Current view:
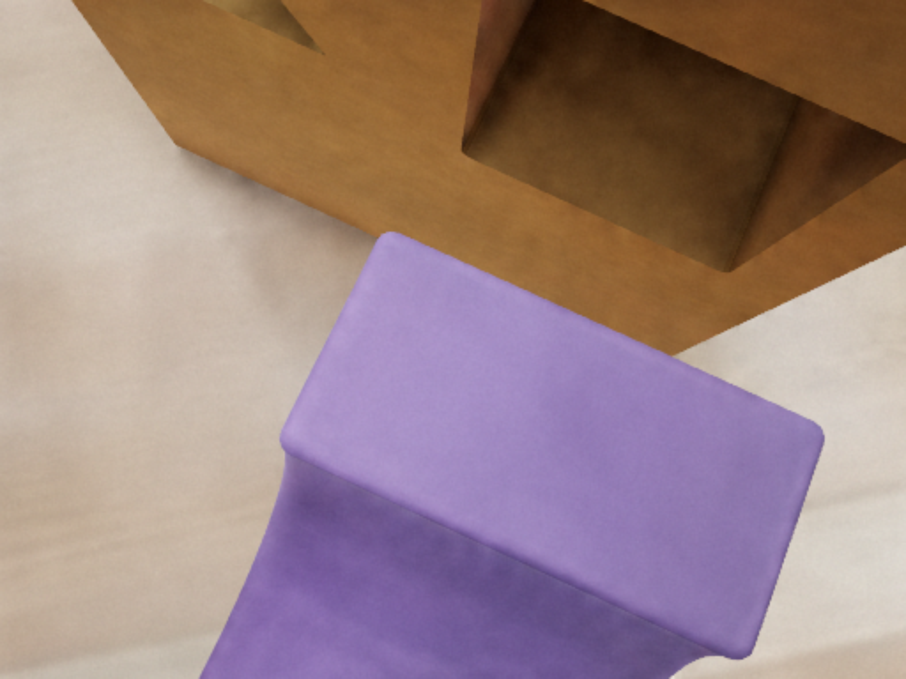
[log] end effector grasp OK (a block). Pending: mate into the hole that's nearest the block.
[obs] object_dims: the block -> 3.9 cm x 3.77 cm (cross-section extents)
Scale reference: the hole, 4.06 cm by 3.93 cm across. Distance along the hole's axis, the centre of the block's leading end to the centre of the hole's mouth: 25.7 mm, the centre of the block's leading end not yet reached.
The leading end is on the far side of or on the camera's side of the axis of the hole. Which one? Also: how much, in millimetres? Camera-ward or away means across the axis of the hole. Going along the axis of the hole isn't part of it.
2 mm to the camera's side

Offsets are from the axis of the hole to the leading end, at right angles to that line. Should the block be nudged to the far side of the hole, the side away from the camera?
Yes

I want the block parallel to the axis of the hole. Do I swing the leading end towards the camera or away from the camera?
towards

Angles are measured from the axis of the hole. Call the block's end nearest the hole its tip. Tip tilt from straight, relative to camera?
2° away from the camera.

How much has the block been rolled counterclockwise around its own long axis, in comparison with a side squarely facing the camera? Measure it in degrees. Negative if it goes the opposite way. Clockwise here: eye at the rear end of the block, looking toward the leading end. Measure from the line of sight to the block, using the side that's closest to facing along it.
-6

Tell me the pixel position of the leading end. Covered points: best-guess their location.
(558, 366)

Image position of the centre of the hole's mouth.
(634, 152)

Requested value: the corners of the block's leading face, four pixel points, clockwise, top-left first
(383, 220), (837, 425), (666, 456), (390, 330)

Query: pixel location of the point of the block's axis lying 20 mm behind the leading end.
(477, 554)

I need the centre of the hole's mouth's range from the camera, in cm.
9.0 cm

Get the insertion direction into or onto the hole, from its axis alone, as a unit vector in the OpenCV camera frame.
[0.42, -0.89, 0.18]

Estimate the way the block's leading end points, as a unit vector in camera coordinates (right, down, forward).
[0.41, -0.89, 0.21]

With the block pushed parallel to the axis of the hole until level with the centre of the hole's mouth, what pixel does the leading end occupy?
(653, 148)
